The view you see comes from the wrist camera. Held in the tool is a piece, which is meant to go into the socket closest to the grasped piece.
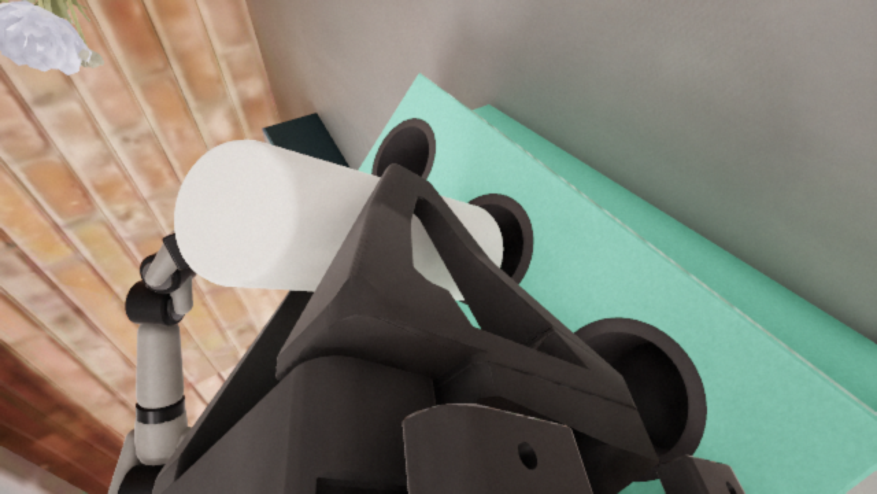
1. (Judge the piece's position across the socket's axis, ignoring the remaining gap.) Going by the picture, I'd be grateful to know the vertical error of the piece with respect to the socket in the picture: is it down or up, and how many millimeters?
Down, 3.4 mm

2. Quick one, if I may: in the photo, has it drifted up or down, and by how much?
Down, 3.4 mm

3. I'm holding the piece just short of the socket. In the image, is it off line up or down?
down

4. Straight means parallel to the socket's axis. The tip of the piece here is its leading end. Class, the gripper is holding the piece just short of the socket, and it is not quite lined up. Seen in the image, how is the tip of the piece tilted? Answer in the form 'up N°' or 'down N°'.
up 5.7°

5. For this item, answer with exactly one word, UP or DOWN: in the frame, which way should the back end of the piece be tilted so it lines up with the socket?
UP

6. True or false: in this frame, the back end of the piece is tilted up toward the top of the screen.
False
